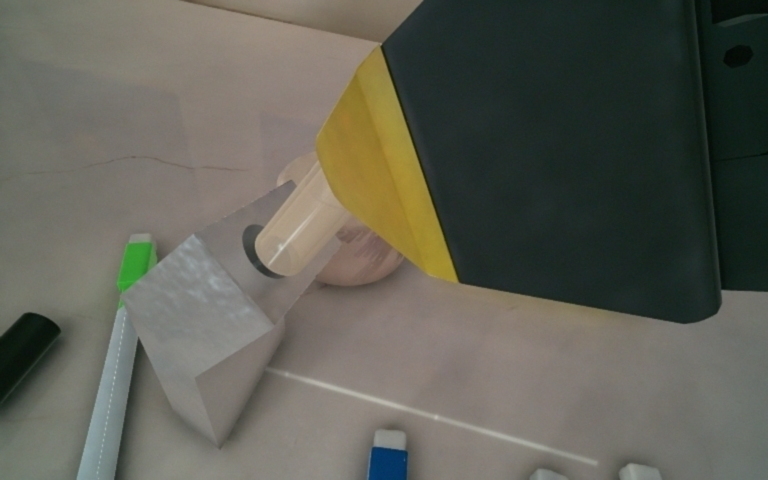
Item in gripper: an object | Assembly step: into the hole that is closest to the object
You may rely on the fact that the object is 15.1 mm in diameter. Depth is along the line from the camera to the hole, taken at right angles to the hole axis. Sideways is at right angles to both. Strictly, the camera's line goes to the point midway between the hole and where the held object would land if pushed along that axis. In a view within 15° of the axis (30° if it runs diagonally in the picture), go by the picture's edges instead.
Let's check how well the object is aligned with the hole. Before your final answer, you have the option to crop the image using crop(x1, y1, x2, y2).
crop(210, 110, 410, 310)
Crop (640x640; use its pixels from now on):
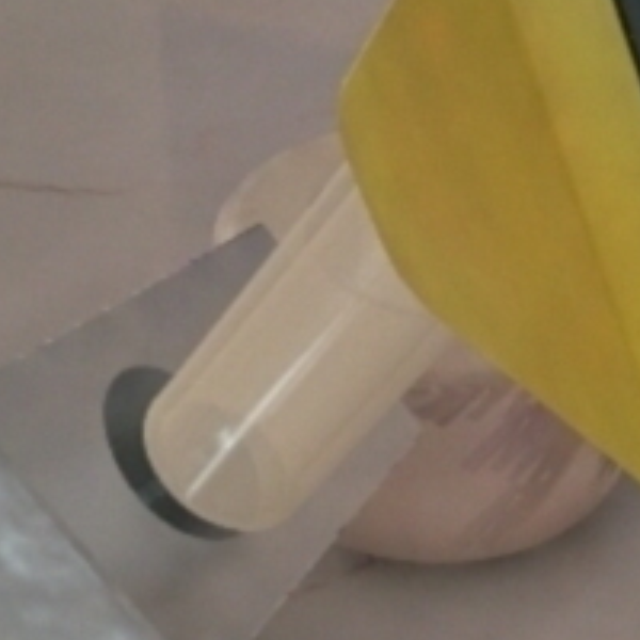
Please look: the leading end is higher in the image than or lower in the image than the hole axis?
lower
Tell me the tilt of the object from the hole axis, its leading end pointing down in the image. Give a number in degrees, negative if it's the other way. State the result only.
10
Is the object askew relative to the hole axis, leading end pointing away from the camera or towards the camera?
away
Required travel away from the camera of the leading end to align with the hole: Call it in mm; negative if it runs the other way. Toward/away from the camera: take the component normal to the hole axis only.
0.0
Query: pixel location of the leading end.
(223, 458)
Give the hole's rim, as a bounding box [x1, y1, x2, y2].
[103, 366, 260, 540]
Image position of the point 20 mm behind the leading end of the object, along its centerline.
(351, 310)
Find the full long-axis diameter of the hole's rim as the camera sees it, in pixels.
202 px
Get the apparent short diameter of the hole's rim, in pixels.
120 px
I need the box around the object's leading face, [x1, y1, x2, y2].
[142, 388, 300, 531]
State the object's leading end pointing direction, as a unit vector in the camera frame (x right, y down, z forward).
[-0.62, 0.60, 0.50]
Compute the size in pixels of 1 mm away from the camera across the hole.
7.0
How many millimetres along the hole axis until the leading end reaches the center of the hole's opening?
2.8 mm
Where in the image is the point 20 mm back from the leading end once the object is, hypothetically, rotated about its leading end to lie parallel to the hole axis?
(394, 336)
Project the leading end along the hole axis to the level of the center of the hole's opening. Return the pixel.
(201, 474)
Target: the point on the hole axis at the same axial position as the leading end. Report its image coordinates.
(206, 436)
